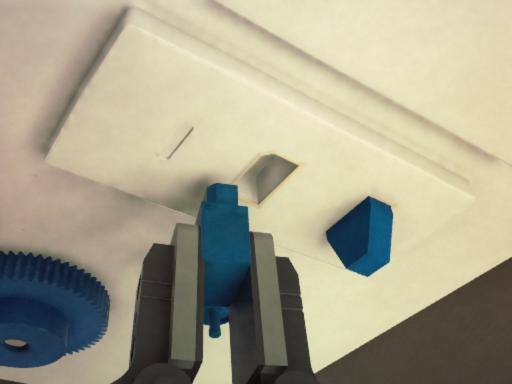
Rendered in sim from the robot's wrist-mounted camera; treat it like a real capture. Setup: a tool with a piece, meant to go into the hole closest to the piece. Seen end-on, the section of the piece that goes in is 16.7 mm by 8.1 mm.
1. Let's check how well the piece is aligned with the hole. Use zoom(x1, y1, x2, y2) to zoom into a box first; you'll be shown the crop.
zoom(80, 104, 360, 384)
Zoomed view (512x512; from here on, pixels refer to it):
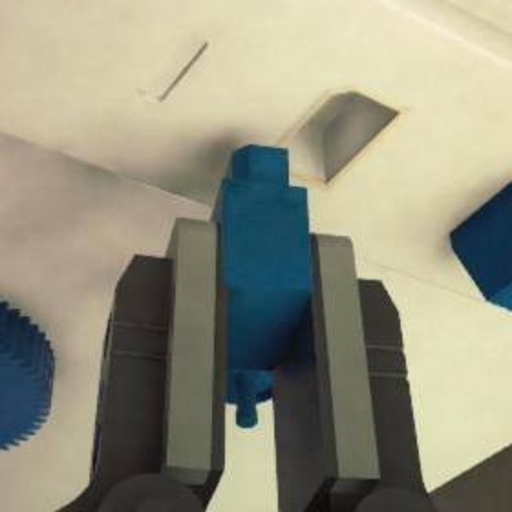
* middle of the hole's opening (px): (332, 138)
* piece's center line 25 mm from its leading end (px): (251, 323)
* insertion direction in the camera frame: [-0.06, -0.76, 0.64]
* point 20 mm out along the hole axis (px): (342, 244)
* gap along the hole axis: 7 mm
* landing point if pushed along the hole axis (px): (248, 148)
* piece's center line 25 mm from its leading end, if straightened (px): (253, 324)
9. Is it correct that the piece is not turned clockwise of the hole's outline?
Yes
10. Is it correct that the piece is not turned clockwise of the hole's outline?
Yes
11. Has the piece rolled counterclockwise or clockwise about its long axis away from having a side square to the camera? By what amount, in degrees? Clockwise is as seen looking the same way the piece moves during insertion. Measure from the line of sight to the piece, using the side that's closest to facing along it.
clockwise, 13 deg
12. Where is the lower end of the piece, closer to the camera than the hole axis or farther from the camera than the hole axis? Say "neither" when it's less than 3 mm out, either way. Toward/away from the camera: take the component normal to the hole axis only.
neither
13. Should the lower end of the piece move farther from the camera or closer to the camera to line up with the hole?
closer
